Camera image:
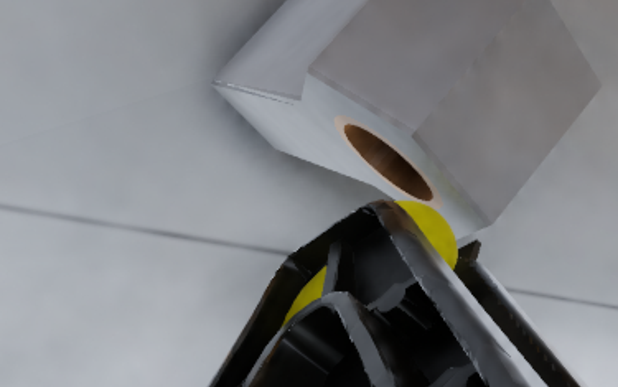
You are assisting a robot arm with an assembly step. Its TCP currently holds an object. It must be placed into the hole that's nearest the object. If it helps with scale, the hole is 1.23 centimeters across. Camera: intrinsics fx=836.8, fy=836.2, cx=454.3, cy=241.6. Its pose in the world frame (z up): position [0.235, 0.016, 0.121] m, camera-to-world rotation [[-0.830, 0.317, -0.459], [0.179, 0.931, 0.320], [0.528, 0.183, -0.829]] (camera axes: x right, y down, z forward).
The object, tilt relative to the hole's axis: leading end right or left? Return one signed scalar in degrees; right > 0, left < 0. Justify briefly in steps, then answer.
Leading end at [436, 212]
10 mm back along its center line: [374, 290]
If it were straight, that would be at [373, 289]
The difference has a component of 1.6 px right
At about 10.17 px/mm, that's 1.6 / 10.17 = 0.2 mm
Its rear end leans asin(0.2 / 10) = 1° that way, so its leading end points left
Answer: -1

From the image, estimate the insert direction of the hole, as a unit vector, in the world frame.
[-0.85, -0.53, 0.00]

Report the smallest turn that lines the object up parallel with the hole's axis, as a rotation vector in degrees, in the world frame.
[1, -1, -2]

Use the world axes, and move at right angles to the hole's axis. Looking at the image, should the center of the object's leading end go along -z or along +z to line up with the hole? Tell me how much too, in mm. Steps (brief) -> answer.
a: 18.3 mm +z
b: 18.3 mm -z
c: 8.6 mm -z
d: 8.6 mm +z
Move right ≈ -7.1 mm, along [-0.47, 0.76, 0.45]
Move to the far side ≈ 6.1 mm, along [-0.24, 0.39, -0.89]
z: -7.1 × 0.45 + 6.1 × -0.89 = -8.6 mm
Answer: c

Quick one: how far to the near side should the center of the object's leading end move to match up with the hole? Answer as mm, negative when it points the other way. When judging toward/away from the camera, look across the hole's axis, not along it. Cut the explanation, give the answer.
-6.1

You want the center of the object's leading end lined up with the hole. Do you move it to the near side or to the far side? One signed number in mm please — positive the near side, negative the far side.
-6.1

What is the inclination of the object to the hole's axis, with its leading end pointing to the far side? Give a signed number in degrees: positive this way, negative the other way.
-2

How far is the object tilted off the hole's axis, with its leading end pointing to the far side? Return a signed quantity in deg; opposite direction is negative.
-2
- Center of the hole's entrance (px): [388, 163]
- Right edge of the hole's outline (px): [432, 200]
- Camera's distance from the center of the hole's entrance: 9.1 cm
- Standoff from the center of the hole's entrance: 2.2 mm
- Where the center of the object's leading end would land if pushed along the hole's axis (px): [449, 196]
